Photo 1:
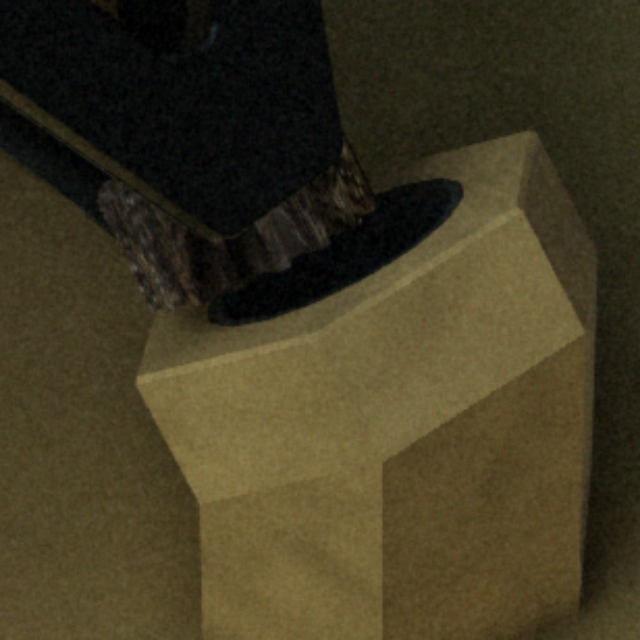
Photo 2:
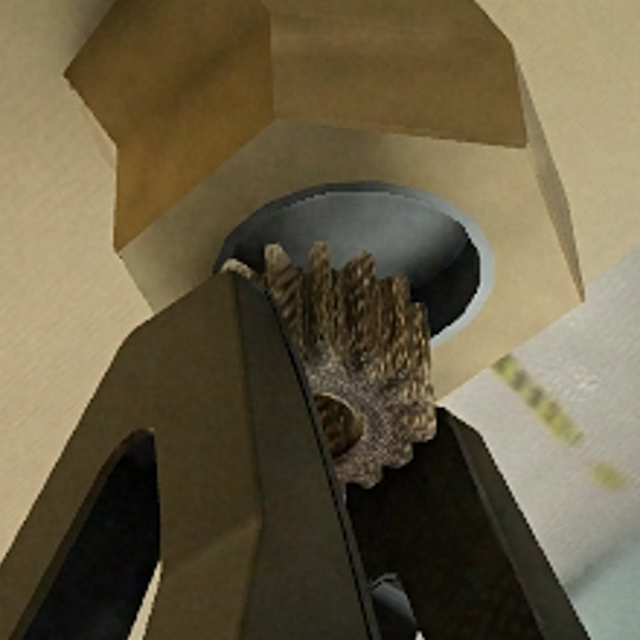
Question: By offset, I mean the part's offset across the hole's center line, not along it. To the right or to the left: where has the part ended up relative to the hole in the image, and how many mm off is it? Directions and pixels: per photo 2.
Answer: To the left, 4.4 mm
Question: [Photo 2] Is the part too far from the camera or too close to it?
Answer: Too far from the camera, by 3.3 mm.
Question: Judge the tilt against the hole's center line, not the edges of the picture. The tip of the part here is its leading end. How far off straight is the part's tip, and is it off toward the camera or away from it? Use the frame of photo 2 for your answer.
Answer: 5°, away from the camera
